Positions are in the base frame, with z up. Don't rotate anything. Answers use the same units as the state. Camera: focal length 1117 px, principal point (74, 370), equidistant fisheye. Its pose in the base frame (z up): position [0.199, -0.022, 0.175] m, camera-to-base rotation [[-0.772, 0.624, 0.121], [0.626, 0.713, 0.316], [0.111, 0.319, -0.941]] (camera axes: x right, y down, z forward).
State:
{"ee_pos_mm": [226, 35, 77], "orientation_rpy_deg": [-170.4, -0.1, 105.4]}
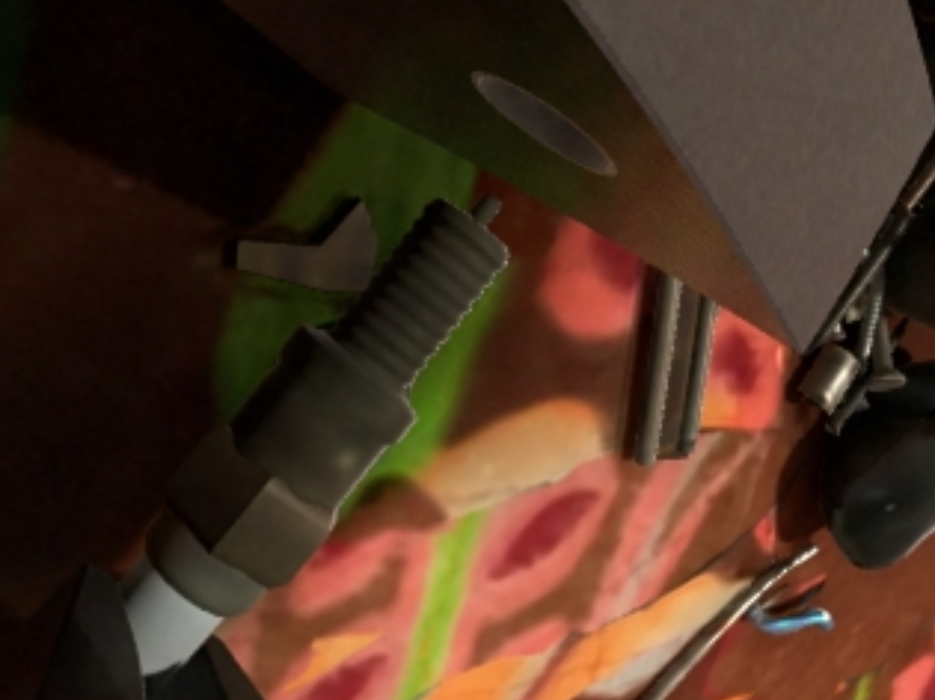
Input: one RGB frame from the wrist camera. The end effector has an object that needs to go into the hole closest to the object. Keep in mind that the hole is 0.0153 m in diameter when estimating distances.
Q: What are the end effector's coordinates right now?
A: [226, 35, 77]
